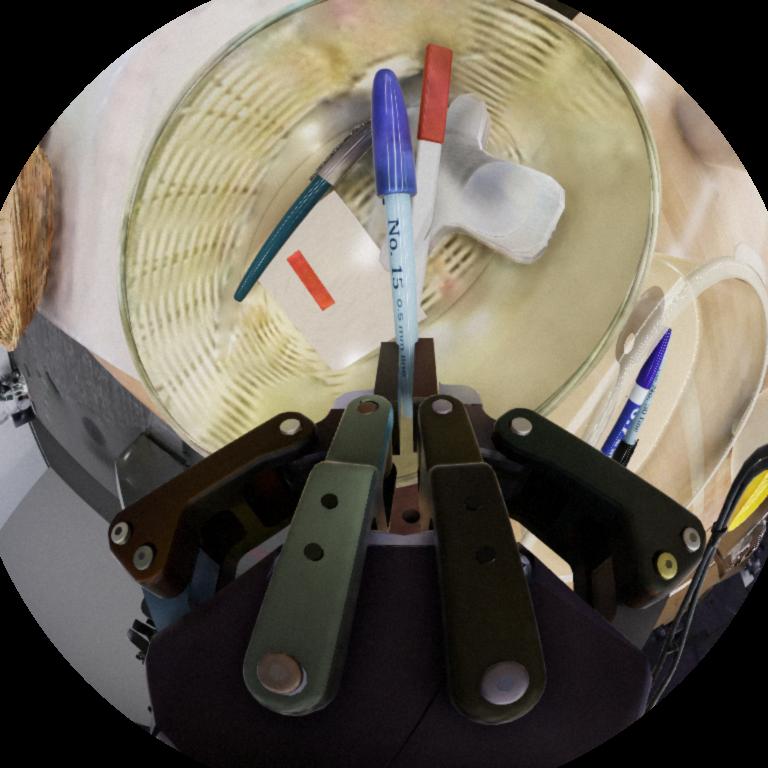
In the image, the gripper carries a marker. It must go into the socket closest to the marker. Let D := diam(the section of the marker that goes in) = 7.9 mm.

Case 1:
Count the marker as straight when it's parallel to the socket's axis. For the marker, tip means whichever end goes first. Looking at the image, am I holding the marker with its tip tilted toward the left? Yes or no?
No
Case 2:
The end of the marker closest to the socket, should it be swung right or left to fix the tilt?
It should be swung left.
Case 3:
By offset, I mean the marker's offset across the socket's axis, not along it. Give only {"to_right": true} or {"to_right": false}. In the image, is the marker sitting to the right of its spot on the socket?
{"to_right": false}
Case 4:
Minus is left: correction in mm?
5 mm
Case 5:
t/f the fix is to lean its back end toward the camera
true
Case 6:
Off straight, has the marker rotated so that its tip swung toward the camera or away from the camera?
Toward the camera
